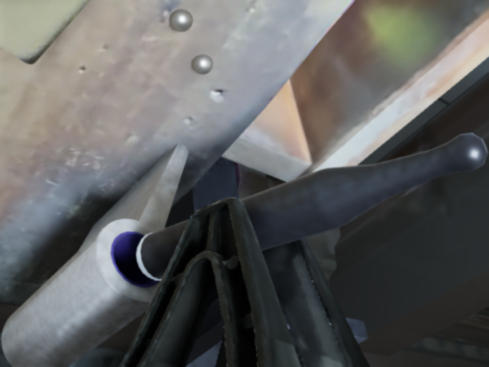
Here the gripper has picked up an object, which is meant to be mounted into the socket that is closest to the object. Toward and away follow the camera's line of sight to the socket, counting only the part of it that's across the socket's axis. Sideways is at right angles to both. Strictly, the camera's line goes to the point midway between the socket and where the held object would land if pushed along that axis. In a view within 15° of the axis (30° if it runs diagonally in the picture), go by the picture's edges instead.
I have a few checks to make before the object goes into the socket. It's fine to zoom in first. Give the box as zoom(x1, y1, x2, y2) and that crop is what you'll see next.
zoom(70, 160, 270, 360)
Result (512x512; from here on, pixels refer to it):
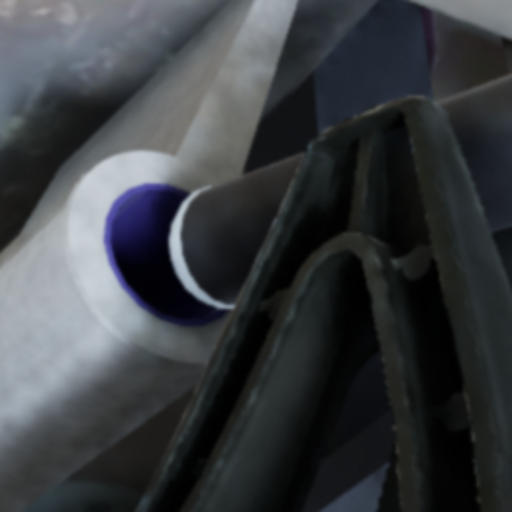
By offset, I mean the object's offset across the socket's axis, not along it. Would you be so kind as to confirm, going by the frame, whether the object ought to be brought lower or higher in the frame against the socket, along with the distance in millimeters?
Higher, 2.1 mm
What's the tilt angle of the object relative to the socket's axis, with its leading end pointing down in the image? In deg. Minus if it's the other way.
-14
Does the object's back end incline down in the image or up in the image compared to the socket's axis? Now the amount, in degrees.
Down, 14°
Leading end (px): x=206, y=252
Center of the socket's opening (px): x=174, y=253
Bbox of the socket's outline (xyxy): [110, 189, 235, 319]
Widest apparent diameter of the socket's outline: 143 px
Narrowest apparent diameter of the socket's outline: 107 px
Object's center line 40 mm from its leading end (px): x=499, y=154
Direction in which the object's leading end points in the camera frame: [-0.75, 0.30, 0.58]
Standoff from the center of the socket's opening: 4.4 mm
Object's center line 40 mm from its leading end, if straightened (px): x=454, y=52
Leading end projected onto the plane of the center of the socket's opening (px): x=184, y=270
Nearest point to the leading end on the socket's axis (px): x=197, y=234
